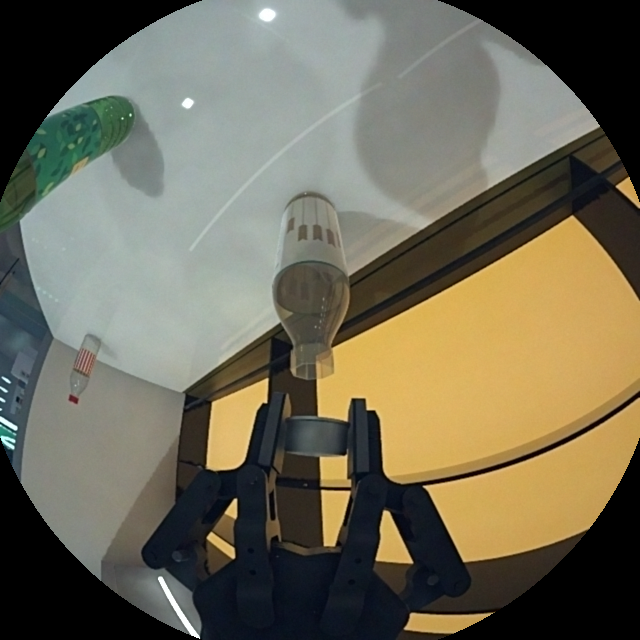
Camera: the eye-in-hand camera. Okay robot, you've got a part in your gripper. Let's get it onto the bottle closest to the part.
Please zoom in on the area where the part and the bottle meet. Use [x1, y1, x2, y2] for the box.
[230, 310, 400, 480]
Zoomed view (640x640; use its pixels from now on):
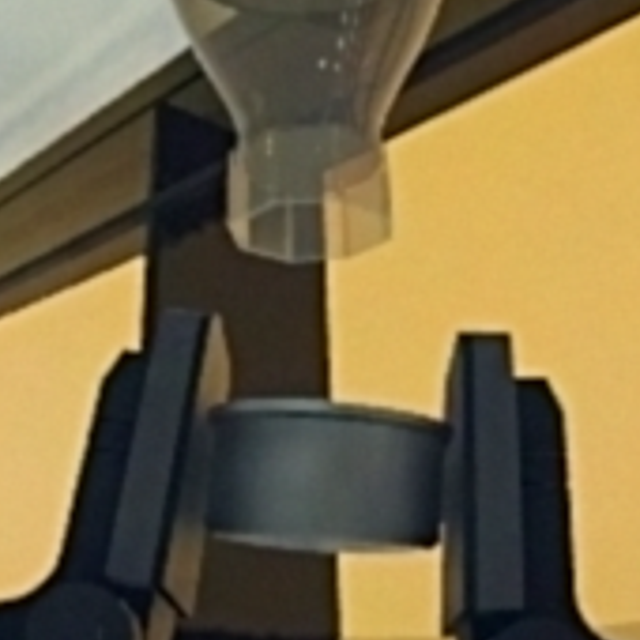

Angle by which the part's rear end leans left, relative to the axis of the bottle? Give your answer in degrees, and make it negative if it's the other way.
+7

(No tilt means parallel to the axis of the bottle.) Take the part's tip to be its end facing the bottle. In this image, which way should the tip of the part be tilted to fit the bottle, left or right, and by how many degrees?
Left, 7 degrees

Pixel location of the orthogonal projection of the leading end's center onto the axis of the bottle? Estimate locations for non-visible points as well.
[319, 437]

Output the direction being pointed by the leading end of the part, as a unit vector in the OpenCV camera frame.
[0.07, -0.80, 0.59]

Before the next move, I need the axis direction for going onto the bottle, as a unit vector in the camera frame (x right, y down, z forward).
[-0.04, -0.81, 0.58]

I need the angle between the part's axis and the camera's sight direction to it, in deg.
79 deg

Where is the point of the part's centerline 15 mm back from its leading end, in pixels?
[321, 537]

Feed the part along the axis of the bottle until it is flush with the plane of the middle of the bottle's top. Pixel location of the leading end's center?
[322, 210]

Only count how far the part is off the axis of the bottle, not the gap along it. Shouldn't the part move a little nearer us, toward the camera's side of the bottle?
No

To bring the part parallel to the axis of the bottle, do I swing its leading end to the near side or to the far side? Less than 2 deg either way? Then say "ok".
ok

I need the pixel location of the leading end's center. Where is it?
[330, 427]

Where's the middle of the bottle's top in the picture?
[312, 232]
